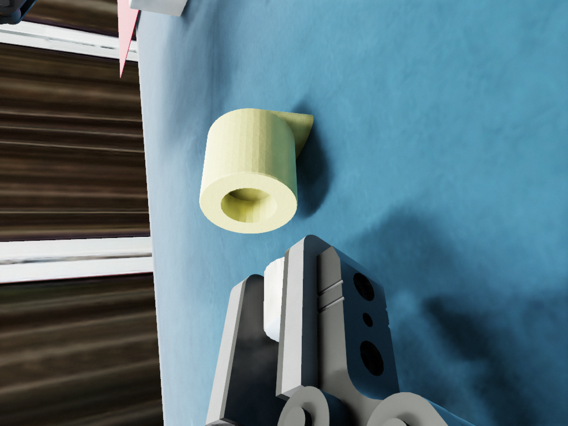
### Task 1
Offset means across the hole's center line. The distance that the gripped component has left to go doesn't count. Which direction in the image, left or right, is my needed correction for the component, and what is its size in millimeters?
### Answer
Left, 13 mm
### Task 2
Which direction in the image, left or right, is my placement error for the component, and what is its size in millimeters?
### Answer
Right, 13 mm
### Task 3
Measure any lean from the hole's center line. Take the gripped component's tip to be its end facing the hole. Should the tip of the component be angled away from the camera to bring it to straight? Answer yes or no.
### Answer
no
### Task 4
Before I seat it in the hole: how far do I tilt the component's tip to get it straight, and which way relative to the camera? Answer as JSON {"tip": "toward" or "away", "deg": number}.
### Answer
{"tip": "toward", "deg": 6}
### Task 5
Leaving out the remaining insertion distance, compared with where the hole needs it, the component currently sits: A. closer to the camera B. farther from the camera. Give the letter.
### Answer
A
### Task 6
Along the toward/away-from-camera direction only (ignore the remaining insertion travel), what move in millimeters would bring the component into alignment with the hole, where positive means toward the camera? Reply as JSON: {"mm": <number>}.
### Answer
{"mm": -14}
